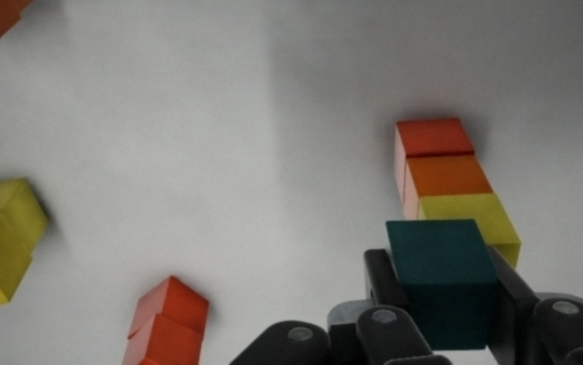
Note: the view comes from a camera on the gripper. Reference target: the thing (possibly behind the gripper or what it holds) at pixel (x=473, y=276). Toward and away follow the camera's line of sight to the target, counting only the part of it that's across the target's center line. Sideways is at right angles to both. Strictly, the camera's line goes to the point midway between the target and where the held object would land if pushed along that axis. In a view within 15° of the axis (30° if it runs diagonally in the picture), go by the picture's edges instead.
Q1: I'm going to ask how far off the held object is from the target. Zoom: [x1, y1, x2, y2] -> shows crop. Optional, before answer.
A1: [243, 25, 583, 365]
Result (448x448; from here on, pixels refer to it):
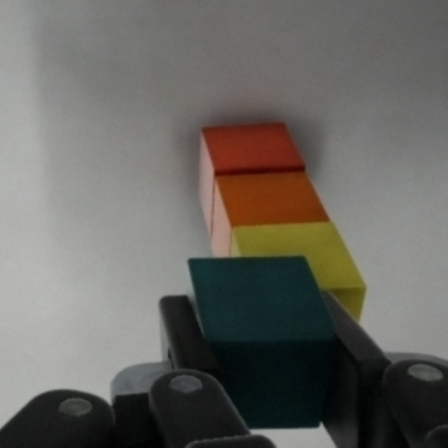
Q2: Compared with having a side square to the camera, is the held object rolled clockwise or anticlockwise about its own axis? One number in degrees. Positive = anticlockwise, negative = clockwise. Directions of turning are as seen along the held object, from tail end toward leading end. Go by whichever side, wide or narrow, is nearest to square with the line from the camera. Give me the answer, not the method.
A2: -18
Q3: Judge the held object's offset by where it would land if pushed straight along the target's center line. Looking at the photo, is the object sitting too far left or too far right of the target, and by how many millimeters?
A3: Too far left, 11 mm
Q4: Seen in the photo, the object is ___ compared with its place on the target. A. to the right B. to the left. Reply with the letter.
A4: B
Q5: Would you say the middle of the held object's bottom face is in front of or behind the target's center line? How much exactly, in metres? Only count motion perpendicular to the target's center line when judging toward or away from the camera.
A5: in front, 0.017 m
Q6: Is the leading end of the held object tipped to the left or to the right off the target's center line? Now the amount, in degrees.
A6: 0°
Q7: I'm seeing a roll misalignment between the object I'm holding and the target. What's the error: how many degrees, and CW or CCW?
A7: 2° CW
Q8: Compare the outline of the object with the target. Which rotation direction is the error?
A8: Clockwise
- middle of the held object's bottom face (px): (239,300)
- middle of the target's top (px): (303,331)
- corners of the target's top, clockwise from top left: (252,291), (369,286), (351,367), (243,372)
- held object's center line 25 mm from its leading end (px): (265,385)
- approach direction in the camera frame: [0.00, -0.57, 0.82]
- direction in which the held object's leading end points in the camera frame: [-0.01, -0.56, 0.83]
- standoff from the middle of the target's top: 0.002 m
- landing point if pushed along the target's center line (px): (238,294)
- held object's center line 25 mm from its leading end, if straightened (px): (264,386)
